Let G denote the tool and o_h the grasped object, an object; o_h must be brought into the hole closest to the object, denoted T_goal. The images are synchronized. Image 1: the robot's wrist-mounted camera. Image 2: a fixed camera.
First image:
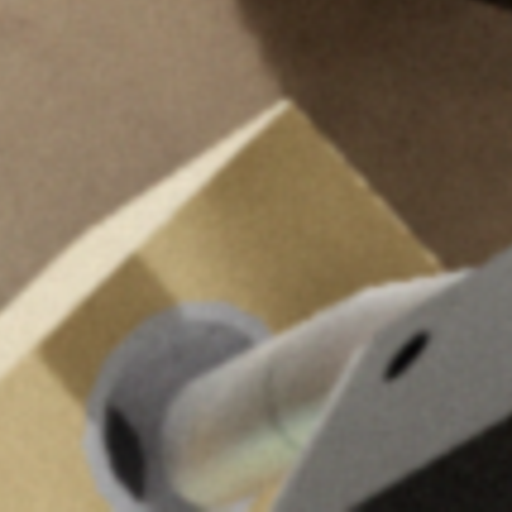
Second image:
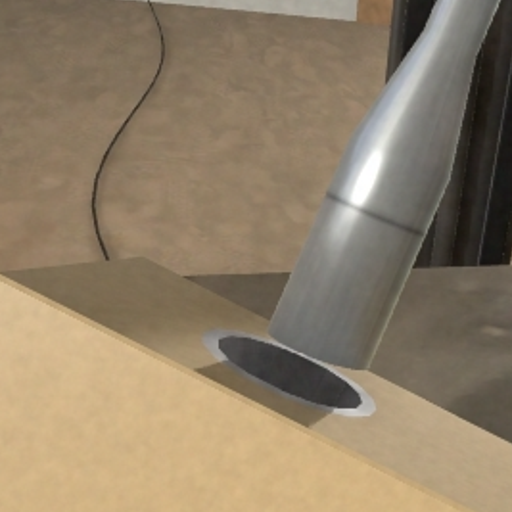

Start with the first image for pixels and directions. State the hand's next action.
Tilt the object's back end 7° to the near side, pivoting on its leading end. Shift the object 3 mm toward the top of the picture. Then slide it straight in.
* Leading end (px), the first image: (219, 439)
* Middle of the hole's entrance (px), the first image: (193, 415)
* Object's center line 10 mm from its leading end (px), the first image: (271, 411)
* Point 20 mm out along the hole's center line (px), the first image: (279, 368)
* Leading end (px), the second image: (318, 350)
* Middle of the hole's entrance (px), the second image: (292, 371)
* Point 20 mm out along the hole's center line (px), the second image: (358, 244)
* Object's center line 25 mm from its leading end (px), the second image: (382, 188)
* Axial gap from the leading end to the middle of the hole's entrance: 3 mm
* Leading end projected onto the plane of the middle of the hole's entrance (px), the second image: (307, 371)
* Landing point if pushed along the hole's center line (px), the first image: (205, 446)
